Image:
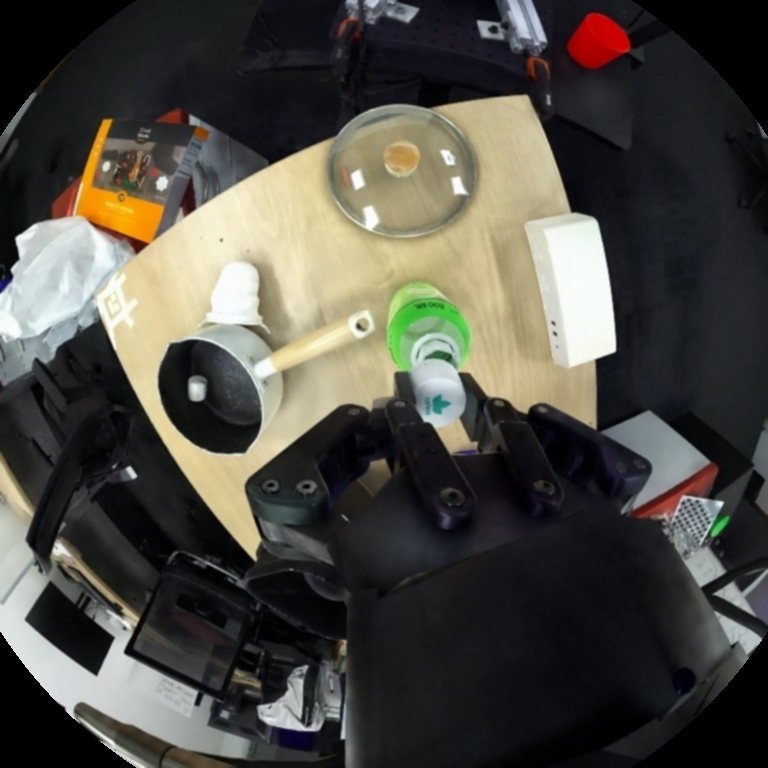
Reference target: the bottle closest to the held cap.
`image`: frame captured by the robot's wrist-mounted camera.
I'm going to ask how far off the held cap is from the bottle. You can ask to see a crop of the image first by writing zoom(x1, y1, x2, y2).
zoom(360, 320, 480, 440)
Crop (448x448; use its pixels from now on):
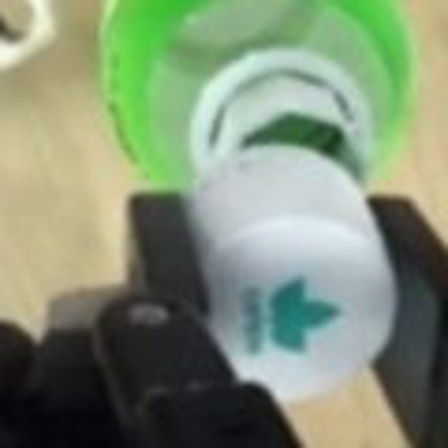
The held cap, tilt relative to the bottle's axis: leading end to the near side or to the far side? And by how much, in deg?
9° to the near side
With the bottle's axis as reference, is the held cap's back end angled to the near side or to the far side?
far side
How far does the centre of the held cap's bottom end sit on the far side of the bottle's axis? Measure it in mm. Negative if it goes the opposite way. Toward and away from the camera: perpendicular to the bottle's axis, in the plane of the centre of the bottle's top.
+0.6
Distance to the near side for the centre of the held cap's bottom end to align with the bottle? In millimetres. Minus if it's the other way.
+0.6
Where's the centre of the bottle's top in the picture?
(295, 176)
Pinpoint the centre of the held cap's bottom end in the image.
(268, 235)
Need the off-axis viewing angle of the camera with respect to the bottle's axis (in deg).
21
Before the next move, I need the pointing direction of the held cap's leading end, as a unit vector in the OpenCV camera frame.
[-0.01, -0.52, 0.85]
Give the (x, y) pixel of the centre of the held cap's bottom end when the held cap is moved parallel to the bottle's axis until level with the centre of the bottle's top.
(257, 191)
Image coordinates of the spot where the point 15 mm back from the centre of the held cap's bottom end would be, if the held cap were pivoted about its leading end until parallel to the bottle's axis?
(279, 279)
